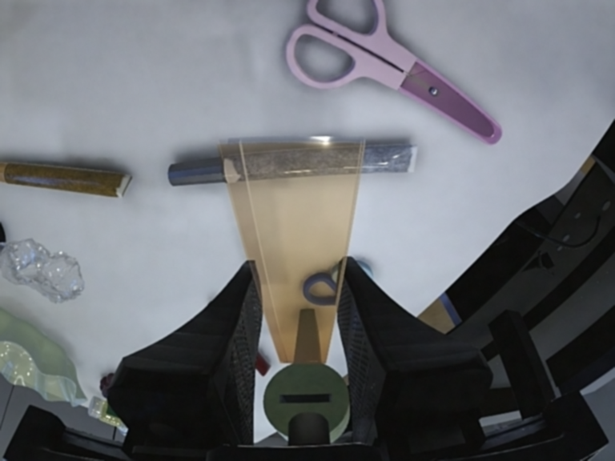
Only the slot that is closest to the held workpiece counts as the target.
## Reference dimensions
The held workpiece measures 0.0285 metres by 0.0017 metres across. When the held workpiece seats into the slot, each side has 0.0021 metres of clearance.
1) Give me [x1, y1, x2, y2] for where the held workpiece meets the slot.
[170, 211, 420, 461]
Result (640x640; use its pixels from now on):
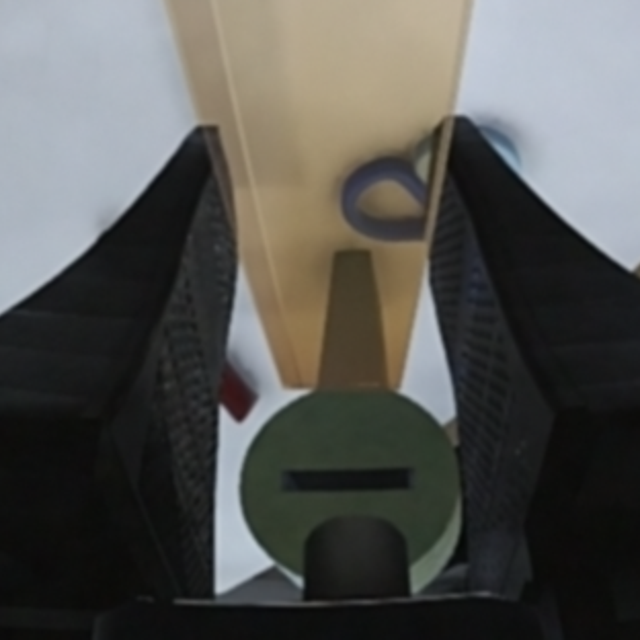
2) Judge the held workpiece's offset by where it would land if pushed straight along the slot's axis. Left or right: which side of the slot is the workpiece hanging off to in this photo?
right
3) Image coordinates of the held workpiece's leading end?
[341, 387]
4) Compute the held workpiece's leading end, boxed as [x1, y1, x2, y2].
[282, 383, 400, 391]
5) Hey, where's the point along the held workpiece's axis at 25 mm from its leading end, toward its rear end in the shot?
[339, 360]
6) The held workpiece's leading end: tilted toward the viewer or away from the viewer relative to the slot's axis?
away
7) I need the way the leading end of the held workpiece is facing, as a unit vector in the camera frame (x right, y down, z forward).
[0.00, 0.62, 0.79]
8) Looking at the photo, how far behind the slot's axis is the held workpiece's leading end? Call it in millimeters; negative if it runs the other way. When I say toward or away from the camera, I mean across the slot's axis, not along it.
12.7
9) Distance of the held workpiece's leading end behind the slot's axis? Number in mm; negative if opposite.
12.7
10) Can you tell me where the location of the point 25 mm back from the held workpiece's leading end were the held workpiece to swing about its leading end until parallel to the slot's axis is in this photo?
[326, 341]
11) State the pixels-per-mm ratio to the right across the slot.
3.7
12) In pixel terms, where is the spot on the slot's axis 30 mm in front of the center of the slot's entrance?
[331, 442]
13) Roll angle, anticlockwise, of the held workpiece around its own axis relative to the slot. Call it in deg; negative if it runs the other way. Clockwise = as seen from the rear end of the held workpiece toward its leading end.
0
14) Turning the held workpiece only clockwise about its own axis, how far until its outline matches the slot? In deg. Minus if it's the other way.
0
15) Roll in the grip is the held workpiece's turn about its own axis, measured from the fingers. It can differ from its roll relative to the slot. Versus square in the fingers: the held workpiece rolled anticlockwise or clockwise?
clockwise
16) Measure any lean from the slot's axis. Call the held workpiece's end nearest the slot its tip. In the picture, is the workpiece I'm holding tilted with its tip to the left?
Yes
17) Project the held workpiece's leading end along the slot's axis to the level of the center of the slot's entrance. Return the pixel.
[356, 432]
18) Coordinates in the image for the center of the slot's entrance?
[347, 480]
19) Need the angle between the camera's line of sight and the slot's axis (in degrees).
20°
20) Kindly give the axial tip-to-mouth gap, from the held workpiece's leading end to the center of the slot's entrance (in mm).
30.4 mm
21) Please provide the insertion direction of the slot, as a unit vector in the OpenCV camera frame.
[0.12, 0.74, 0.66]
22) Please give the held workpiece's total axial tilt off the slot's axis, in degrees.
12°
